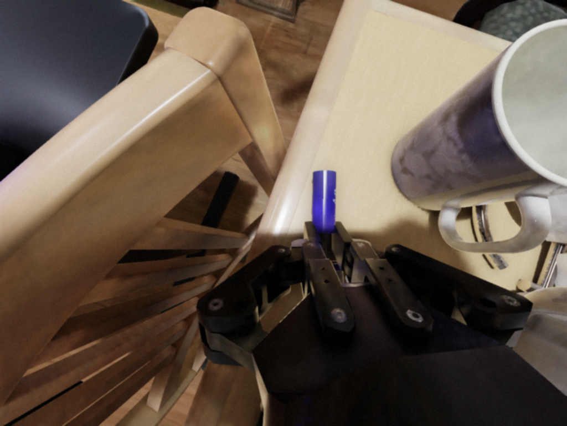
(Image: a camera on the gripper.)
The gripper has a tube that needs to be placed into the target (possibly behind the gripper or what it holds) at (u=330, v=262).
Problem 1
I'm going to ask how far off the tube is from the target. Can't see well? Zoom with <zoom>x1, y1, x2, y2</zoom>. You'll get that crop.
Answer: <zoom>290, 200, 390, 300</zoom>
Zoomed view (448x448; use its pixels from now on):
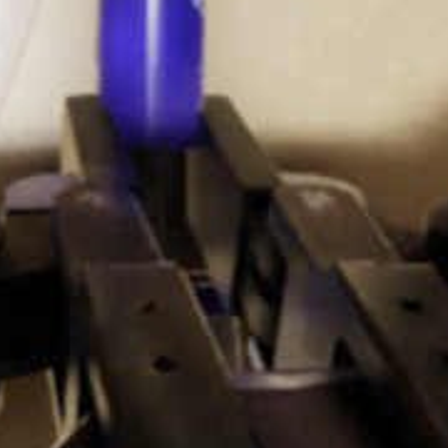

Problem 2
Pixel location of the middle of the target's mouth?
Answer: (182, 279)

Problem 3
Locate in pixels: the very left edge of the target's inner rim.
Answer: (137, 280)

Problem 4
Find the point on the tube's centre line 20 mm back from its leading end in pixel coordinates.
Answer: (149, 134)

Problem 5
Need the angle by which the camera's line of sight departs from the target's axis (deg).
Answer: 82

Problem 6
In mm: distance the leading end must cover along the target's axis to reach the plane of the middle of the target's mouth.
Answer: 5.5 mm

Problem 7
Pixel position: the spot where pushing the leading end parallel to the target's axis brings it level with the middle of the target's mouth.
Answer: (149, 281)

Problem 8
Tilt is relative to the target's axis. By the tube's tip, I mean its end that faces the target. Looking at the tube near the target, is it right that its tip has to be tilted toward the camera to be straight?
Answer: Yes

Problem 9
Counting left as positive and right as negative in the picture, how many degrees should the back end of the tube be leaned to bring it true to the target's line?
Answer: 5°

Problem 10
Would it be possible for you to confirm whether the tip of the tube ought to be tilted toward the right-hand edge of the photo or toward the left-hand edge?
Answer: It ought to be tilted toward the right-hand edge.

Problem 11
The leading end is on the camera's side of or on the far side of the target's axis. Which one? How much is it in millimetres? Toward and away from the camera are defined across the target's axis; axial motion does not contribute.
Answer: Hard to tell from this view: somewhere between 9.0 mm to the camera's side and 4.0 mm to the far side. A closer look or another angle would help.
